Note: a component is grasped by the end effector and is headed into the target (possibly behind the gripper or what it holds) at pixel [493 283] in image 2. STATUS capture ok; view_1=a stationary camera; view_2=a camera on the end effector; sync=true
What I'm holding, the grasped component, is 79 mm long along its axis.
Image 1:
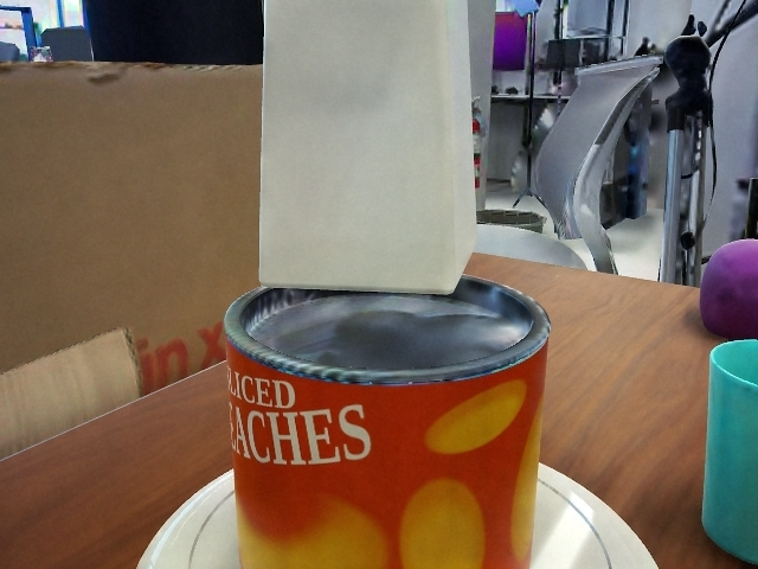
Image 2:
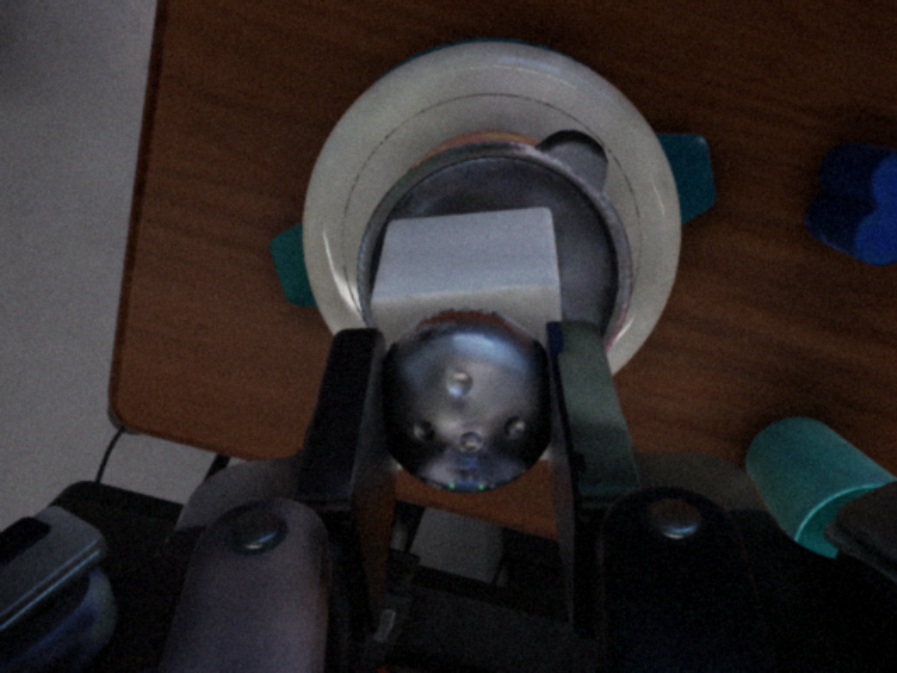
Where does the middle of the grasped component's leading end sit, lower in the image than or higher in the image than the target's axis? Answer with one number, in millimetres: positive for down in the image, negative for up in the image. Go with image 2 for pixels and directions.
-1
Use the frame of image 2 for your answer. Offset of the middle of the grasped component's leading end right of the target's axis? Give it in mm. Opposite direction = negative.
-4
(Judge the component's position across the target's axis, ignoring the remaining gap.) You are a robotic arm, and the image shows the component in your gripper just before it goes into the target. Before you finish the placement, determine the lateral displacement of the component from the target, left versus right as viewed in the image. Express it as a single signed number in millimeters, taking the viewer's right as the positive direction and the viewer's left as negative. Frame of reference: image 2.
-4 mm
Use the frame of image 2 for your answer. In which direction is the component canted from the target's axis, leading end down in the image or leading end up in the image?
Down
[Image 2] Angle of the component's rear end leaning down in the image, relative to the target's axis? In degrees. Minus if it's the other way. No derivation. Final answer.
-2
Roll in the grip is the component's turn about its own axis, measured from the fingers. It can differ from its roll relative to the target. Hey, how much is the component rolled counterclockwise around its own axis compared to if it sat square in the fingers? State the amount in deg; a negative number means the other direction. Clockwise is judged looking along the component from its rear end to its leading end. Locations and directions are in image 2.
2
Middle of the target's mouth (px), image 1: [386, 309]
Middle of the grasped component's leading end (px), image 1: [377, 266]
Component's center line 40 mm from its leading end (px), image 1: [369, 47]
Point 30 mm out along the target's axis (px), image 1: [387, 159]
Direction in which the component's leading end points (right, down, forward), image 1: [0.03, 0.96, 0.28]
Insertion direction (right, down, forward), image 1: [-0.01, 0.96, 0.29]
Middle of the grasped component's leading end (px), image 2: [474, 291]
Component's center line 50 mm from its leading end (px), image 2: [469, 359]
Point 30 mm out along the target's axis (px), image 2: [495, 320]
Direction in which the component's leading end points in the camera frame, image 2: [0.05, -0.27, 0.96]
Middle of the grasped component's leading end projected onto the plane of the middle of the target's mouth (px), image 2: [475, 280]
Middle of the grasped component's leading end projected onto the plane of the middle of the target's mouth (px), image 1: [376, 315]
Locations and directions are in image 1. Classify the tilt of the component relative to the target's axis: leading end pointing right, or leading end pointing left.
Right
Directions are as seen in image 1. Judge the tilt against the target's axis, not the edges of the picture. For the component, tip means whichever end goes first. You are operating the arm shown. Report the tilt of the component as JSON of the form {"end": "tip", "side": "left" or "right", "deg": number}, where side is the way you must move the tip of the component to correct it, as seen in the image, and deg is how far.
{"end": "tip", "side": "left", "deg": 2}
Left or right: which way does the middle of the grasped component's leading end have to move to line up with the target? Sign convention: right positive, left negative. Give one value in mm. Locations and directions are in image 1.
2
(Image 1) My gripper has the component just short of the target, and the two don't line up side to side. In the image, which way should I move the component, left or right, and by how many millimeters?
Right, 2 mm
